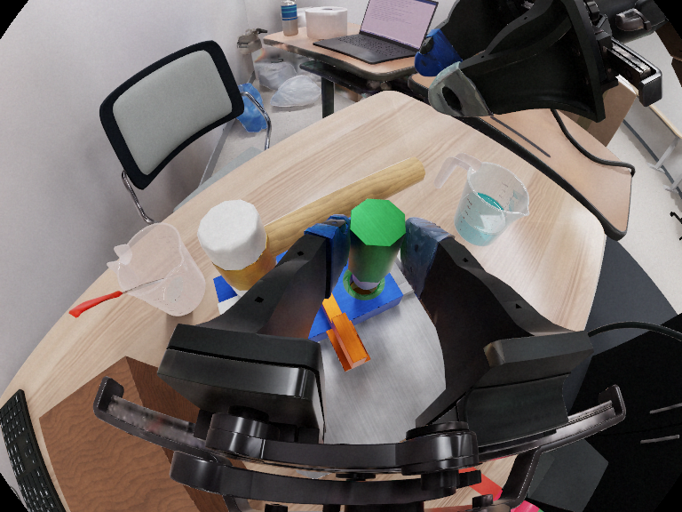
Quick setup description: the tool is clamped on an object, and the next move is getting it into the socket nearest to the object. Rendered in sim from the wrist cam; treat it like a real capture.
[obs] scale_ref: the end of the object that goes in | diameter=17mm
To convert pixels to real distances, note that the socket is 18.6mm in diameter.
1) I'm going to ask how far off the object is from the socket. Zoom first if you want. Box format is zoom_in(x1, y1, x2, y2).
zoom_in(300, 170, 450, 320)
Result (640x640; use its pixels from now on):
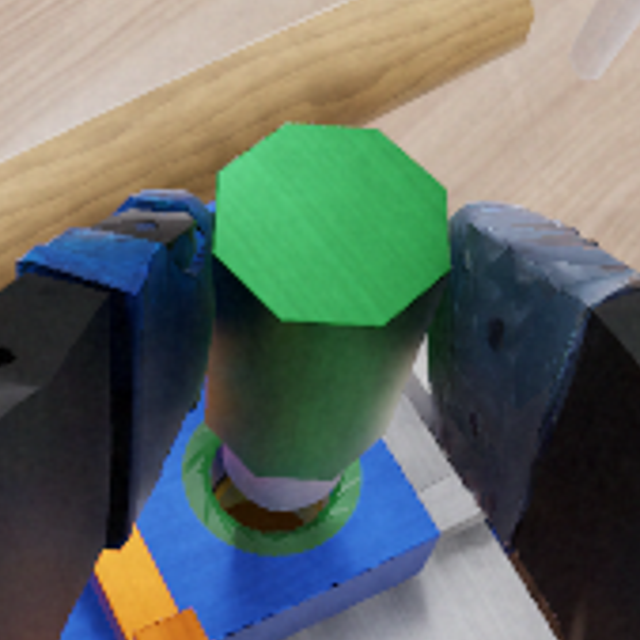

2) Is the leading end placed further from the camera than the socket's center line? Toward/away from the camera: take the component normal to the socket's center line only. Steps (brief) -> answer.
Leading end at (281, 463), socket at (272, 472)
Gap along the axis ≈ 9.8 mm
Pushed straight in, it lands at (276, 492)
Its miss has a component of 19.1 px nearer to the camera
Scale that way ≈ 6.08 px/mm
Offset = 19.1 / 6.08 = 3.1 mm
=> no

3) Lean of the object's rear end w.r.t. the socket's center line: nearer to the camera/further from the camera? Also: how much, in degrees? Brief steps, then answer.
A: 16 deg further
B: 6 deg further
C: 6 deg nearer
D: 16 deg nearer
If it were straight, the object would be seen about 27° from end-on
It's seen about 21° from end-on
Its rear end leans 27 - 21 = 6° nearer to the camera, so its leading end points further from the camera
=> C

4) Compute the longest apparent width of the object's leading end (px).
107 px

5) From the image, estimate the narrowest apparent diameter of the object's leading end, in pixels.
99 px

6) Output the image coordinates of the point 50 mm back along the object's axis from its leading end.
(318, 289)

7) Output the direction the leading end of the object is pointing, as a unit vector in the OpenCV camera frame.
[0.01, 0.43, 0.90]

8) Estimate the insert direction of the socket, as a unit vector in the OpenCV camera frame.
[0.00, 0.51, 0.86]

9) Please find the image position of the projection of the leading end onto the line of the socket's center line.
(277, 442)
